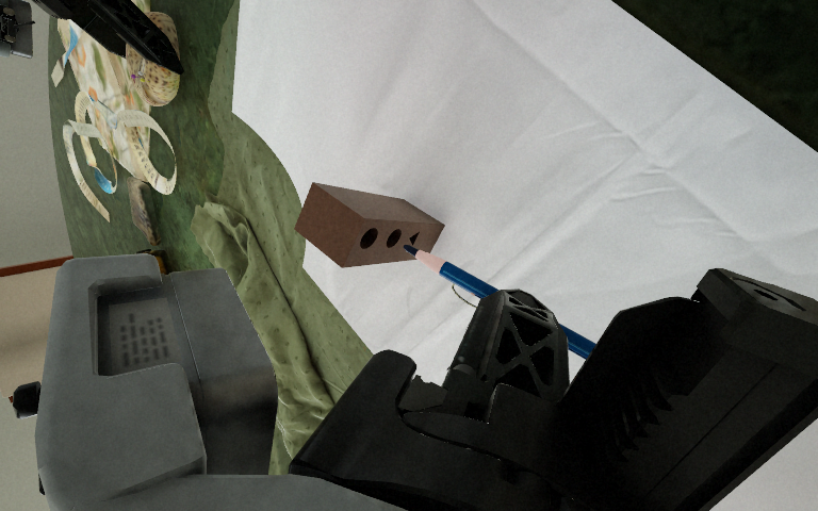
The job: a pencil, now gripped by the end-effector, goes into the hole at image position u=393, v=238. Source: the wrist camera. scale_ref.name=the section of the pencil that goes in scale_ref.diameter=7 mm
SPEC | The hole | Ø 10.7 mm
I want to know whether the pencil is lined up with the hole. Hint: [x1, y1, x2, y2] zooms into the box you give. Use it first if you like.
[360, 180, 480, 300]
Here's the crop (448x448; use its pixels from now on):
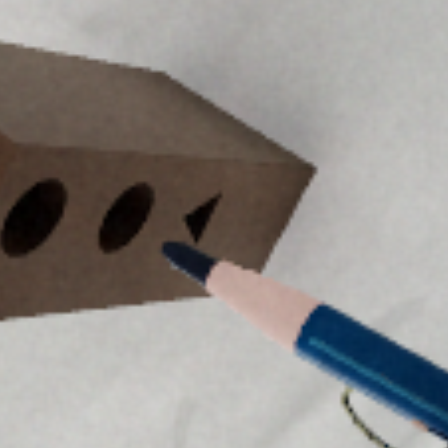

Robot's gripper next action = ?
Swing the pencil's tail end 5.0 deg down in the image, pivoting on its leading end. Shift the pencil 8 mm away from the camera. Then guide it straight in.
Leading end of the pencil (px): (162, 245)
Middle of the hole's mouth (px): (126, 218)
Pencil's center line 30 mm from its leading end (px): (374, 365)
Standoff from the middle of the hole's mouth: 10 mm
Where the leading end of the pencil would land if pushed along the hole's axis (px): (100, 202)
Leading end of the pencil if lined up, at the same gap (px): (185, 259)
